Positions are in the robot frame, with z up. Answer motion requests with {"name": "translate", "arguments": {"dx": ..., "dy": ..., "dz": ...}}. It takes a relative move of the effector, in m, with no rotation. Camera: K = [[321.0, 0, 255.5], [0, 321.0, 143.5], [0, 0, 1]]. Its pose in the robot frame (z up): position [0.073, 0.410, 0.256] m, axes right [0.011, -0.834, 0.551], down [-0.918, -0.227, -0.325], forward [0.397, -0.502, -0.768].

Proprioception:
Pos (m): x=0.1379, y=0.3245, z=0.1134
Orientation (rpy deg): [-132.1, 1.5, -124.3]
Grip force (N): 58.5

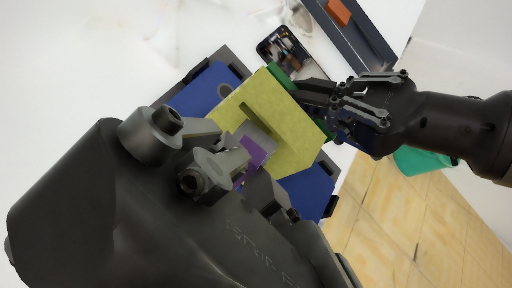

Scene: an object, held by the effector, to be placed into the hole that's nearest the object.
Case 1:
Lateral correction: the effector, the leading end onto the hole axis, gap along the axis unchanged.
{"name": "translate", "arguments": {"dx": 0.0050, "dy": 0.0073, "dz": 0.0024}}
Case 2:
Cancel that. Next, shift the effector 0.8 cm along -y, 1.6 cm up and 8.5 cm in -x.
{"name": "translate", "arguments": {"dx": -0.0850, "dy": -0.0080, "dz": 0.0160}}
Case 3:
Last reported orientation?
[-132.1, 1.5, -124.3]
